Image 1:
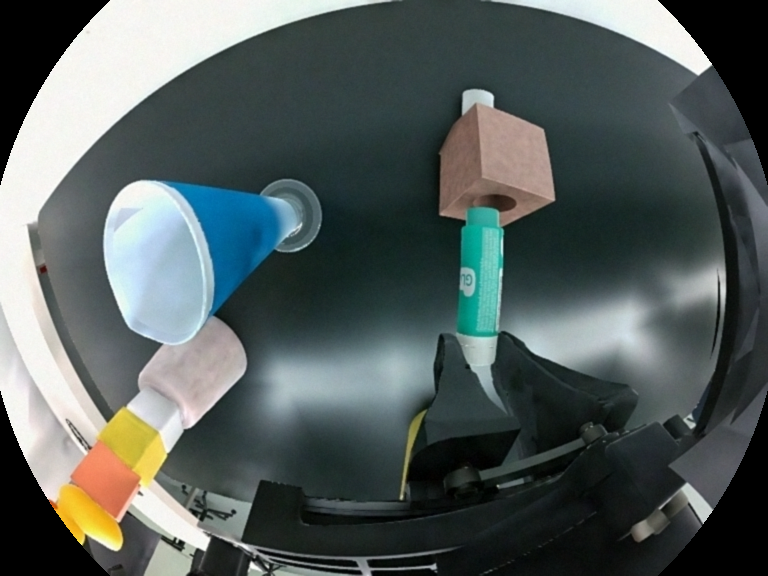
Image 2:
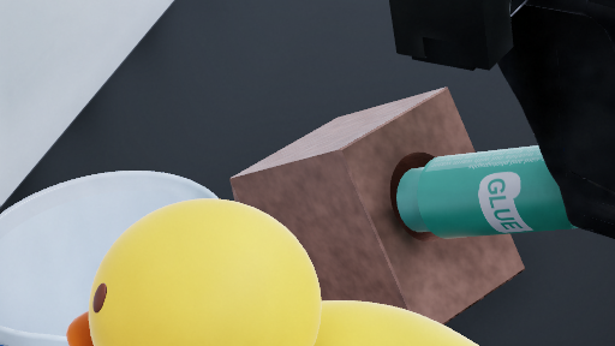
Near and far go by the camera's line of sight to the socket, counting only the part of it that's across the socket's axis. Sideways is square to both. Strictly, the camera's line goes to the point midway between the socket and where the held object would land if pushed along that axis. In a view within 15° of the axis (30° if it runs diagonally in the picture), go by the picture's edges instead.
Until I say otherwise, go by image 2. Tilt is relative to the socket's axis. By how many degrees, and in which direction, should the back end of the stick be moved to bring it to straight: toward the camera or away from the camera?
5°, toward the camera

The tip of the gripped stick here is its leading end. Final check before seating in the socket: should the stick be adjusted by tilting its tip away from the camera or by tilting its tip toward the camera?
It should be adjusted by tilting its tip 5° away from the camera.

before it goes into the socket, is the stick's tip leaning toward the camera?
yes

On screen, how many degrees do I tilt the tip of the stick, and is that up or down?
6°, down

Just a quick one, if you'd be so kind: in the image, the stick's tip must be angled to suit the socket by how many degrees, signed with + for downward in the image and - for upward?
+6°

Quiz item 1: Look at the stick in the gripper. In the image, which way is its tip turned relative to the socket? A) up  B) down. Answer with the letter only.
A

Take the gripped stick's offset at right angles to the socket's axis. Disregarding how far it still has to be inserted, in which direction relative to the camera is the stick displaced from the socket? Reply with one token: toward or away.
toward

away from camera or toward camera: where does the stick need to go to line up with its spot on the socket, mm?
away from camera, 8 mm
